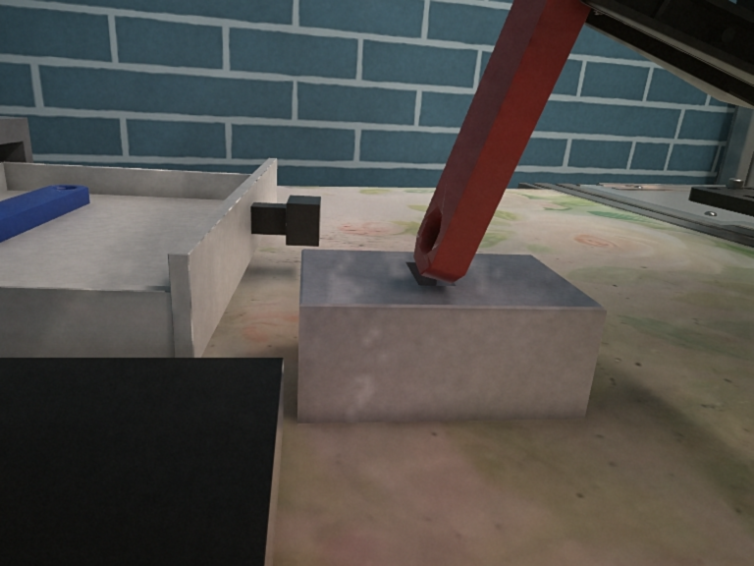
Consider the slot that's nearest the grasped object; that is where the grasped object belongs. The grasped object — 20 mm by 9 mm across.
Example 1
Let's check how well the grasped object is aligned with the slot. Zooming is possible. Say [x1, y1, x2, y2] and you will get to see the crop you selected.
[270, 0, 650, 380]
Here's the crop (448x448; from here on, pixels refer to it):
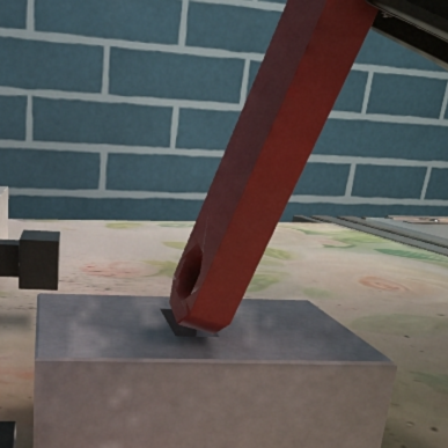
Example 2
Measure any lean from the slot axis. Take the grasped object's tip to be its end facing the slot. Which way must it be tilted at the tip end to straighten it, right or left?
right
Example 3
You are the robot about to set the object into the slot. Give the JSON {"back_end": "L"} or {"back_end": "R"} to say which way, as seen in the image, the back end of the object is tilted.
{"back_end": "R"}
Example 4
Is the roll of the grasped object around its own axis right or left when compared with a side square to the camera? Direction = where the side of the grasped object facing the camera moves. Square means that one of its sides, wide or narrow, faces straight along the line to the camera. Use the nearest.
right
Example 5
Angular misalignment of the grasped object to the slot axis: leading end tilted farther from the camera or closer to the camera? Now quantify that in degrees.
5° farther
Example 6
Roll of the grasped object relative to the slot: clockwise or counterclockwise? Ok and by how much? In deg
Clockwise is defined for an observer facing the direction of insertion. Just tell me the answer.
1° counterclockwise
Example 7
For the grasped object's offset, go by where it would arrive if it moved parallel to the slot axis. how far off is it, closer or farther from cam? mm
closer, 8.5 mm
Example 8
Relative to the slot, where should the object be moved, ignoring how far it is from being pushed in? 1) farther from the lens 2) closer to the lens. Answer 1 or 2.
1
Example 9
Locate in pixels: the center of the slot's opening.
x=187, y=321
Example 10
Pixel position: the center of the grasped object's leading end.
x=191, y=318
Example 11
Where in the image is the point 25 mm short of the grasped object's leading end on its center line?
x=238, y=212
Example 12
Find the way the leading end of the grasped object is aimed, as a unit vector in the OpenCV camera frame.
[-0.34, 0.85, 0.41]
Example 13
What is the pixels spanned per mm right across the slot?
4.3
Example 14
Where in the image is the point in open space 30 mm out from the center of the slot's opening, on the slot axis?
x=200, y=190
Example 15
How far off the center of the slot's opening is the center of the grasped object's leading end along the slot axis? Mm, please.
3.4 mm
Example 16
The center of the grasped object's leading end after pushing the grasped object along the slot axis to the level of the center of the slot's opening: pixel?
x=189, y=333
